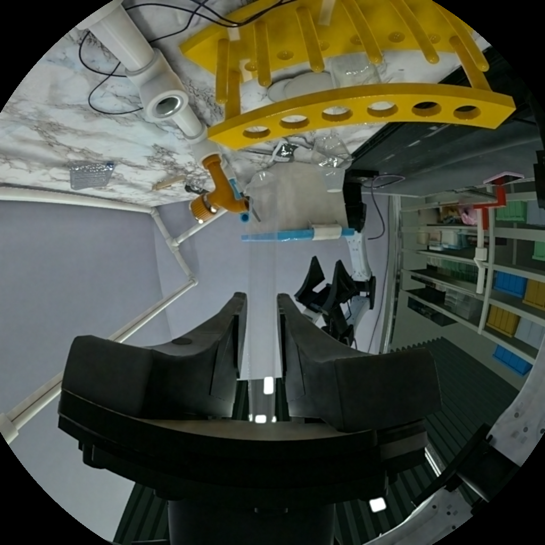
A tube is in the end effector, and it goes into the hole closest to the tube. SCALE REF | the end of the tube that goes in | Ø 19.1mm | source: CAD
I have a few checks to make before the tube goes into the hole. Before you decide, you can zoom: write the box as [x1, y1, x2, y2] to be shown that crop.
[180, 90, 360, 270]
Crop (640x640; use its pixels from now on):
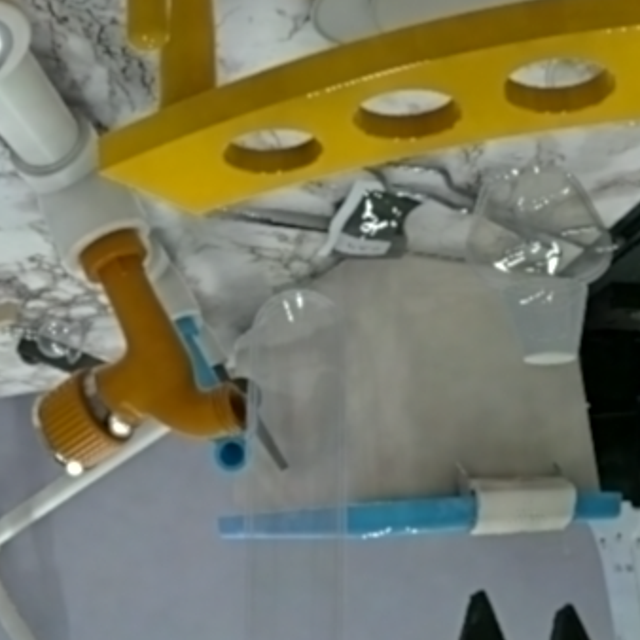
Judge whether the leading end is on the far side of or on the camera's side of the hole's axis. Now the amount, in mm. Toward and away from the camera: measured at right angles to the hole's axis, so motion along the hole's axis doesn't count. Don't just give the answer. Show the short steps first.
Leading end at (300, 294), hole at (272, 153)
Gap along the axis ≈ 36.1 mm
Pushed straight in, it lands at (289, 145)
Its miss has a component of 6.6 px towards the camera
Scale that way ≈ 1.95 px/mm
Offset = 6.6 / 1.95 = 3.4 mm
Answer: Camera's side, 3.4 mm
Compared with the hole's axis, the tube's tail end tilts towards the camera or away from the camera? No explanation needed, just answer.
Towards
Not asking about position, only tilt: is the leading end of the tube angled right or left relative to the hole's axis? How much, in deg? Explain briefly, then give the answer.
Leading end at (300, 294)
50 mm back along its center line: (295, 526)
If it were straight, that would be at (316, 530)
The difference has a component of 21.0 px left
At about 5.02 px/mm, that's 21.0 / 5.02 = 4.2 mm
Its tail end leans asin(4.2 / 50) = 5° that way, so its leading end points right
Answer: Right, 5°
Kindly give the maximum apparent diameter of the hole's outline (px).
99 px
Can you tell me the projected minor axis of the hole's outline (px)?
42 px
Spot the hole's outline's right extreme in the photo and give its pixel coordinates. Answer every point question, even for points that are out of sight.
(323, 150)
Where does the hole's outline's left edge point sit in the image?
(222, 157)
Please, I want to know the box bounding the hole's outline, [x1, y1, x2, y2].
[222, 130, 321, 173]
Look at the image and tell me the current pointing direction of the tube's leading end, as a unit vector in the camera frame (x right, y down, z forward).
[0.01, -1.00, 0.03]
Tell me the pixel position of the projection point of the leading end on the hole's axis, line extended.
(282, 300)
